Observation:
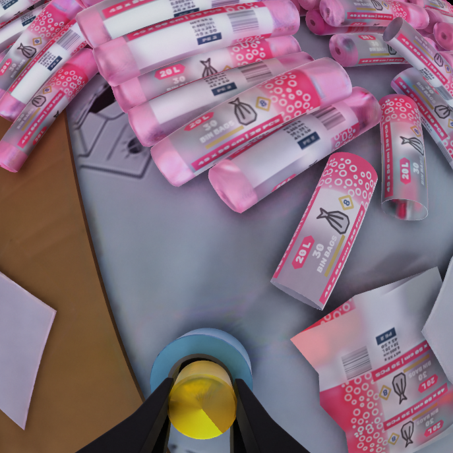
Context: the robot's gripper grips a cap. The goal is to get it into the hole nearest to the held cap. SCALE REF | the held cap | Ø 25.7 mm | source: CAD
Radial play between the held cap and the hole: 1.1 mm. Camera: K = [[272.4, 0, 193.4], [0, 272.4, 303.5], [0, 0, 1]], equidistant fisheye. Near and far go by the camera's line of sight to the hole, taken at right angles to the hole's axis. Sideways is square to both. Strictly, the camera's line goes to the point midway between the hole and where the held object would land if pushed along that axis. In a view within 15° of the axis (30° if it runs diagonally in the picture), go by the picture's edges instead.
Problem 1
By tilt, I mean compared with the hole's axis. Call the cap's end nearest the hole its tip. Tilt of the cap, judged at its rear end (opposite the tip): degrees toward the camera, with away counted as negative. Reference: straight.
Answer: 6°
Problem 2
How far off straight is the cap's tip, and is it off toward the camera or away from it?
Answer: 6°, away from the camera
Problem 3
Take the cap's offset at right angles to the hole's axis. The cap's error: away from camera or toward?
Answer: Toward the camera.
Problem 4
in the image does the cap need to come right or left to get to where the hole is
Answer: left
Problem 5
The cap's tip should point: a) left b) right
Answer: b
